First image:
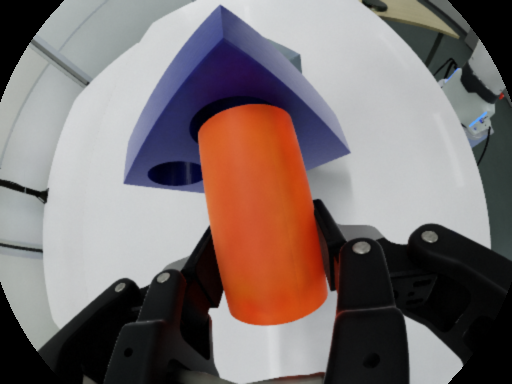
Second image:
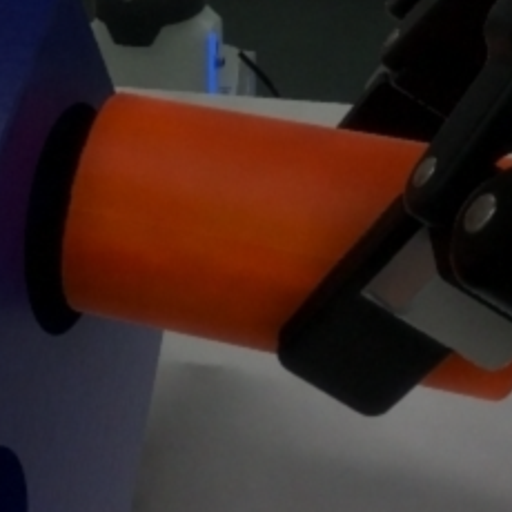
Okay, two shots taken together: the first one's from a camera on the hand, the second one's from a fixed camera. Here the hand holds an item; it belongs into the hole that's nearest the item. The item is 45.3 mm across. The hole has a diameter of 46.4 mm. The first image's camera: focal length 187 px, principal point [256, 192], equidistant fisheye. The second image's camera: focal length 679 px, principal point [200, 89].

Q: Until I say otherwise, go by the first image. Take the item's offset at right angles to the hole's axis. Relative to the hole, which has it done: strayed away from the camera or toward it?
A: toward

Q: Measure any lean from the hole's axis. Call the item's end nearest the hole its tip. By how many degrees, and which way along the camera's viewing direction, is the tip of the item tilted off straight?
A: 7° toward the camera

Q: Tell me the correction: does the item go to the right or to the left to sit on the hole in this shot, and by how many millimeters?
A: To the left, 4 millimeters

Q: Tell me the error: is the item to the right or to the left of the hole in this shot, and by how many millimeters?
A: To the right, 4 millimeters

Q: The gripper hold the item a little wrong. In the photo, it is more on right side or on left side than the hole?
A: Right side

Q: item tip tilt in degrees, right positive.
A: -2
